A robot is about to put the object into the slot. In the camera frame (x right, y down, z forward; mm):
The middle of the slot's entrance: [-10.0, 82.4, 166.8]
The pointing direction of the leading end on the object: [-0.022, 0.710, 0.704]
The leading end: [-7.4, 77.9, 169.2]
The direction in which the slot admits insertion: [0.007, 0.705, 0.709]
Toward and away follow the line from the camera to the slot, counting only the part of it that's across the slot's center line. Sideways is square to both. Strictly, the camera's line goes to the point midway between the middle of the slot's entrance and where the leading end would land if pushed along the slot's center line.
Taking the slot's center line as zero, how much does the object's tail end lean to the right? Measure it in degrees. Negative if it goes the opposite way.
+2
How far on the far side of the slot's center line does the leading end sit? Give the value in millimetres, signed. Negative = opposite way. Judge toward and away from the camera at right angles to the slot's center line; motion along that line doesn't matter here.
+4.4
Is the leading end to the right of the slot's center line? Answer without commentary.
Yes
